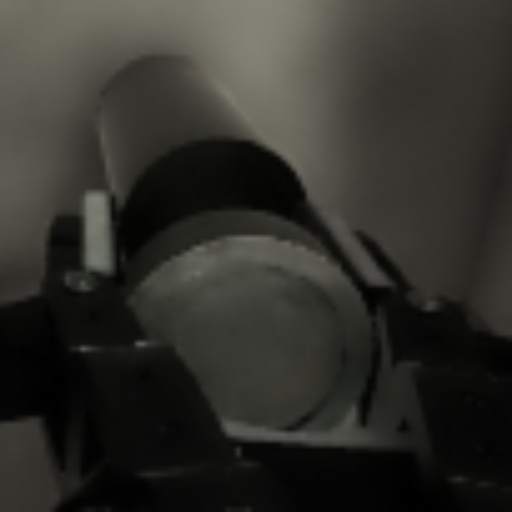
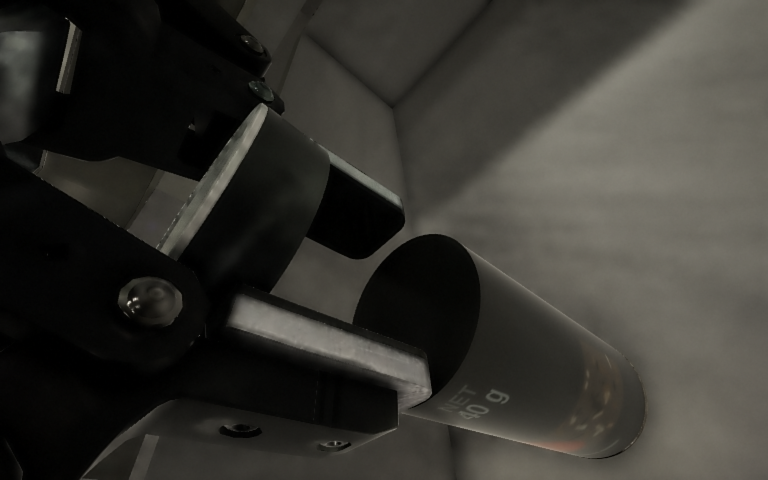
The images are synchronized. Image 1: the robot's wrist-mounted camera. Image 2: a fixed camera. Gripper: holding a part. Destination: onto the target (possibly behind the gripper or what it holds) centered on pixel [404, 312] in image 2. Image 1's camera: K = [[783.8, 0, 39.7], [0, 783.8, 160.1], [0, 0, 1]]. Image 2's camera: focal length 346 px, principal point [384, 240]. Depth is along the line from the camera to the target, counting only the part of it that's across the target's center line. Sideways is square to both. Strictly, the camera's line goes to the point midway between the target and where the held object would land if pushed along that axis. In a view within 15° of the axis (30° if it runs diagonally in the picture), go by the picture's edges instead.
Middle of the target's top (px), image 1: [214, 226]
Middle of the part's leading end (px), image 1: [228, 318]
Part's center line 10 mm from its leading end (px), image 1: [238, 347]
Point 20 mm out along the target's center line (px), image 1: [233, 269]
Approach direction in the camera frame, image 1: [0.02, -0.33, 0.94]
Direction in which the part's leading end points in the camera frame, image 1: [0.06, -0.28, 0.96]
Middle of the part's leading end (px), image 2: [261, 238]
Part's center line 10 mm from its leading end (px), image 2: [209, 210]
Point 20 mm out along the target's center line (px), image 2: [332, 279]
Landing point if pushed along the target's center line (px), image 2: [396, 303]
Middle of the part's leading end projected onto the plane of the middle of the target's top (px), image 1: [195, 234]
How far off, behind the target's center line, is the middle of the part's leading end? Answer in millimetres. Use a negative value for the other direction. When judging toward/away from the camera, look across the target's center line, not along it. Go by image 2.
4.2
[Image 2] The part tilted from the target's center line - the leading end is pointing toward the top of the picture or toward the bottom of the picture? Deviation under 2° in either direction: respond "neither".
Down
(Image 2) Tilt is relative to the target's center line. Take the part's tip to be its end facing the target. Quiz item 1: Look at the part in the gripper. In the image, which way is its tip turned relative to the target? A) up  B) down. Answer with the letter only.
B
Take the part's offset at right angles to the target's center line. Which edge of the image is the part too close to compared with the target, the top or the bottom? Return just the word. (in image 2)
top
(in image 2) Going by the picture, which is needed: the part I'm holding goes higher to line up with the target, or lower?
lower
